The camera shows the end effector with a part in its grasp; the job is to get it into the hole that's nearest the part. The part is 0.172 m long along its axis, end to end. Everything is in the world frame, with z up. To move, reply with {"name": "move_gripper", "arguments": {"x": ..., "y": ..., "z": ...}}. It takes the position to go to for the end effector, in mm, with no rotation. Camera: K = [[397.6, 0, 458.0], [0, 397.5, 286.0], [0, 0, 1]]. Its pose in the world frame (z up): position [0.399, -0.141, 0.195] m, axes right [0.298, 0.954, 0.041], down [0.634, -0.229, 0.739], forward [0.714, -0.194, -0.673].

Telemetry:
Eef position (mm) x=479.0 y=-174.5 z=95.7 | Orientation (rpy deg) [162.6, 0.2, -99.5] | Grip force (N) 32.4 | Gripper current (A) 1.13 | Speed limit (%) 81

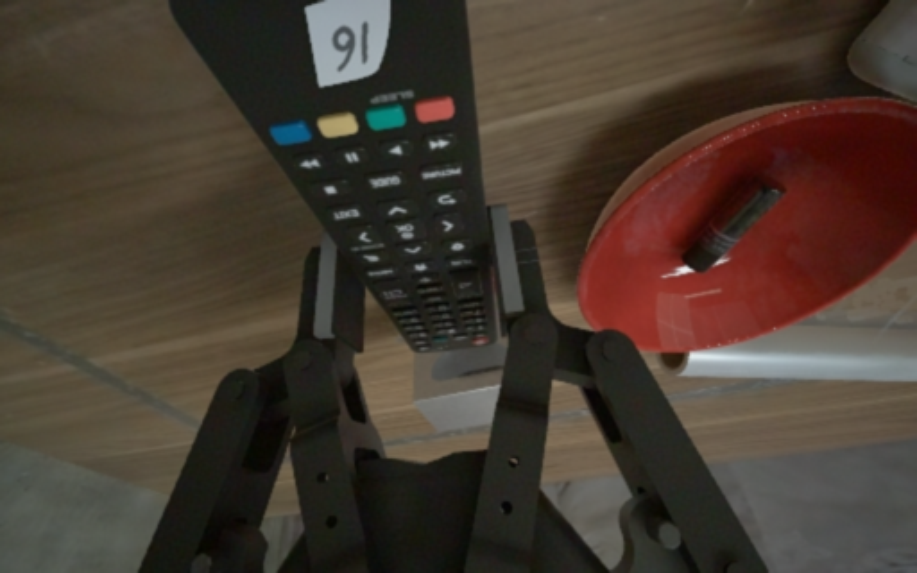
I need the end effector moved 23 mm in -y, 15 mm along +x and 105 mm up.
{"name": "move_gripper", "arguments": {"x": 494.0, "y": -197.5, "z": 200.7}}

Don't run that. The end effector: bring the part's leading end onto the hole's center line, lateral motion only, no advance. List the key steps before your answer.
Now at x=479.0 y=-174.5 z=95.7
Move by x=0.0 y=1.9 z=-0.1
x: 479.0 + 0.0 = 479.0
y: -174.5 + 1.9 = -172.6
z: 95.7 - 0.1 = 95.6
Answer: {"name": "move_gripper", "arguments": {"x": 479.0, "y": -172.6, "z": 95.6}}
